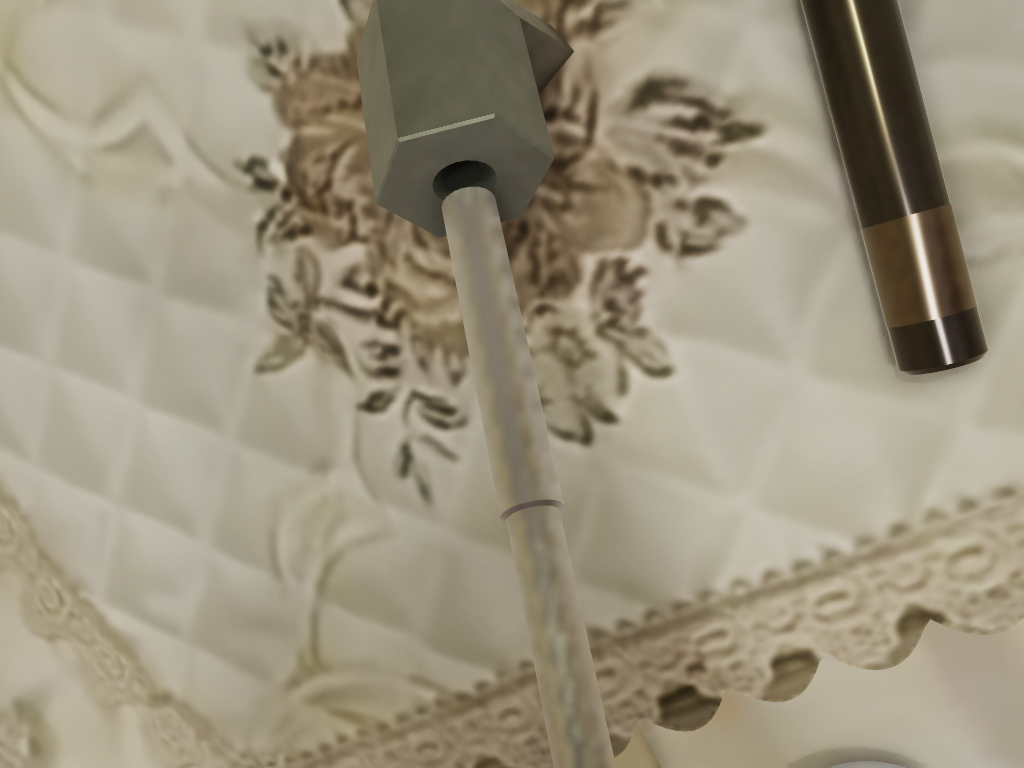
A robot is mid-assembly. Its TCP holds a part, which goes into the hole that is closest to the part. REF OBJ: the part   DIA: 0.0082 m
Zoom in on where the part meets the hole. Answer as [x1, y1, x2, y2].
[290, 40, 630, 380]
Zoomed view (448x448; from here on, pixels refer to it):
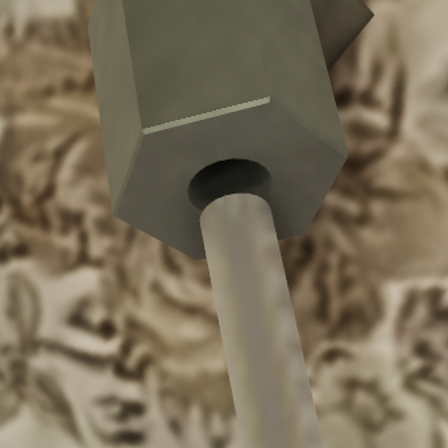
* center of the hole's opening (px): [230, 187]
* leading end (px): [235, 217]
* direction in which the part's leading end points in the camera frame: [-0.18, -0.87, 0.45]
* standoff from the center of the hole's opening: 6 mm
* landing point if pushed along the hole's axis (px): [227, 177]
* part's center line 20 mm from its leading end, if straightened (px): [263, 364]

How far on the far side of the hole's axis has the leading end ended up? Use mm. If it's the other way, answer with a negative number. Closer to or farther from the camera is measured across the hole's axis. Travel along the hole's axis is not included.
-2
